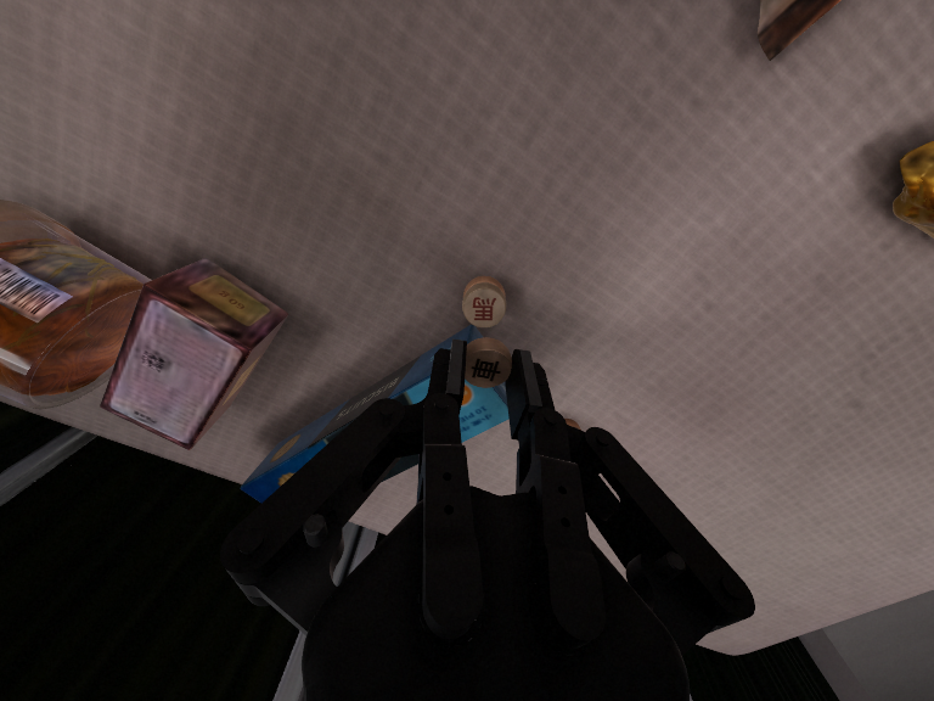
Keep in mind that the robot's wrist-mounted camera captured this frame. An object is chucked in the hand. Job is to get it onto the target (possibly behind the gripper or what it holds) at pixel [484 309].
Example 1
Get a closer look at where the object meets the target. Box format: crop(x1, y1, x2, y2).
crop(410, 260, 560, 410)
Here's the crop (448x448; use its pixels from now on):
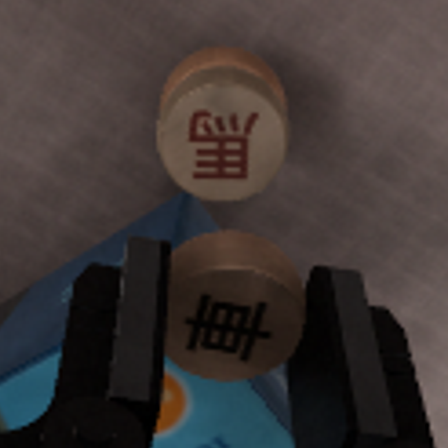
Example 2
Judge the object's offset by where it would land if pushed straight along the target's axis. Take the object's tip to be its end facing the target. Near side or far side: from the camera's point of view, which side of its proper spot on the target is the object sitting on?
Far side
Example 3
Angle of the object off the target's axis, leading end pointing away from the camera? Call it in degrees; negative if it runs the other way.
-6.5
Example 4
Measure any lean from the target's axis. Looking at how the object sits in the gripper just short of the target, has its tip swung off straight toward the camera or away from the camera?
Its tip has swung 6.5° toward the camera.
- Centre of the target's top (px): (223, 145)
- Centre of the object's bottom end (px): (227, 287)
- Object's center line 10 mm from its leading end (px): (228, 326)
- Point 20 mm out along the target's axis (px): (225, 192)
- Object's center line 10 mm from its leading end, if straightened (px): (228, 320)
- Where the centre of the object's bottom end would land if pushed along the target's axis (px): (224, 207)
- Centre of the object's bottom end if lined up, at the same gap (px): (226, 219)
